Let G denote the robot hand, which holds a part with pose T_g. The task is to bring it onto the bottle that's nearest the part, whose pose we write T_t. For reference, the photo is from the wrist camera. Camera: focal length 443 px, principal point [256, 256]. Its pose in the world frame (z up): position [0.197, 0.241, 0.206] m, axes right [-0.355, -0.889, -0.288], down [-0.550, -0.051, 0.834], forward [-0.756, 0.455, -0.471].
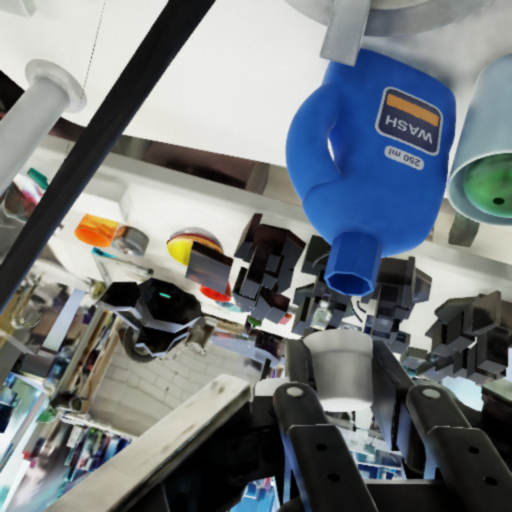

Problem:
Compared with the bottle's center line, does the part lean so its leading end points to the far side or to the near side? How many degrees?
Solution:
1 deg to the far side
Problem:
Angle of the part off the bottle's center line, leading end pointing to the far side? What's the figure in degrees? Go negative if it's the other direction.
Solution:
1
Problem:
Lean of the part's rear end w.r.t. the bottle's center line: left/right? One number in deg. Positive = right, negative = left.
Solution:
15
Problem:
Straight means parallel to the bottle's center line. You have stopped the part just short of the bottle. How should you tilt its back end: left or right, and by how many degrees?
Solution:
Left, 15°
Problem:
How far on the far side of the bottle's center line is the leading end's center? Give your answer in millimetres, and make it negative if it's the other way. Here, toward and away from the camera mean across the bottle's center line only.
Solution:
0.1
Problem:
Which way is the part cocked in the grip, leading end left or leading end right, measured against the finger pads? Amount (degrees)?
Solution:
1 deg right
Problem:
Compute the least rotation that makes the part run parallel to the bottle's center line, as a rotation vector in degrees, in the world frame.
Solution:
[-15, 4, 0]
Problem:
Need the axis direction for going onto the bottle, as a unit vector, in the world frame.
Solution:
[0.00, 0.00, -1.00]
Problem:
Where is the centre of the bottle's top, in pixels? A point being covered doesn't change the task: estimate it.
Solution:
[348, 284]
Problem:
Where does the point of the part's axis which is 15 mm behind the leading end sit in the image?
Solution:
[339, 382]
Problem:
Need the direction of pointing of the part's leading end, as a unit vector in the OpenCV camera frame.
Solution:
[0.03, -0.85, 0.52]
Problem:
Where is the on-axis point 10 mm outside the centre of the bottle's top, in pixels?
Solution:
[343, 306]
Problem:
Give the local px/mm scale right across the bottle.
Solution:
2.6
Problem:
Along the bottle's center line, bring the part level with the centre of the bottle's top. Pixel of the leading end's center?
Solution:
[349, 284]
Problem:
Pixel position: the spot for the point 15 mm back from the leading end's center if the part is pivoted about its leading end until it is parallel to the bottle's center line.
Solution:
[328, 380]
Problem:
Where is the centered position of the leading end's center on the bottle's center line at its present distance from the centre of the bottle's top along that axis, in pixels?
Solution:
[336, 341]
